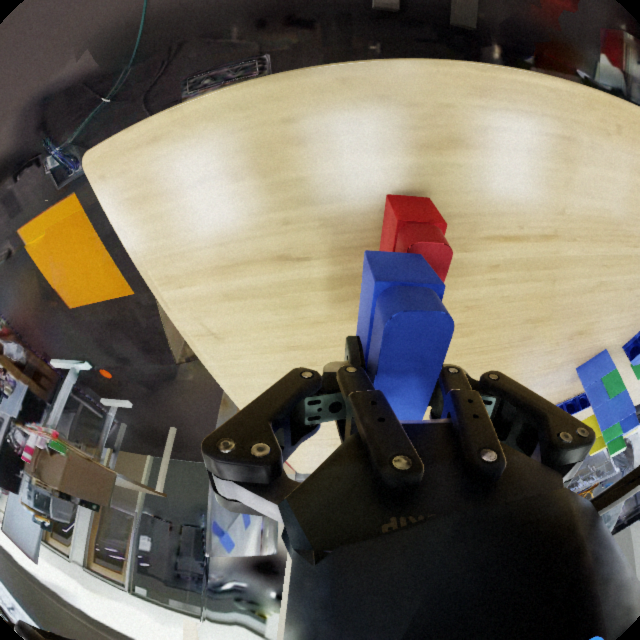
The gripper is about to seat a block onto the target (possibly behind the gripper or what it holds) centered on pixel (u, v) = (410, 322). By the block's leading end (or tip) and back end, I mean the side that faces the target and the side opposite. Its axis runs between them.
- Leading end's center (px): [379, 348]
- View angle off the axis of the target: 49°
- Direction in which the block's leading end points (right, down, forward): [0.02, -0.53, 0.85]
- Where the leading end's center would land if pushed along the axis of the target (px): [376, 328]
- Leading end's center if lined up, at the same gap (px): [415, 342]

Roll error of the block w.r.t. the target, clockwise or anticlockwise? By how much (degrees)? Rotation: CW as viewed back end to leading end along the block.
1° clockwise

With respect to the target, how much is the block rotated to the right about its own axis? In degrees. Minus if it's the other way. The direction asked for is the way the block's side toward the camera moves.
1

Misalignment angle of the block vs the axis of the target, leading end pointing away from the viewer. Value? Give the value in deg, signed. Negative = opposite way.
14

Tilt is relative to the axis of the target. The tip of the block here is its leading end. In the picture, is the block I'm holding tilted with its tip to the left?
Yes

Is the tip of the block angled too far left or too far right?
Too far left
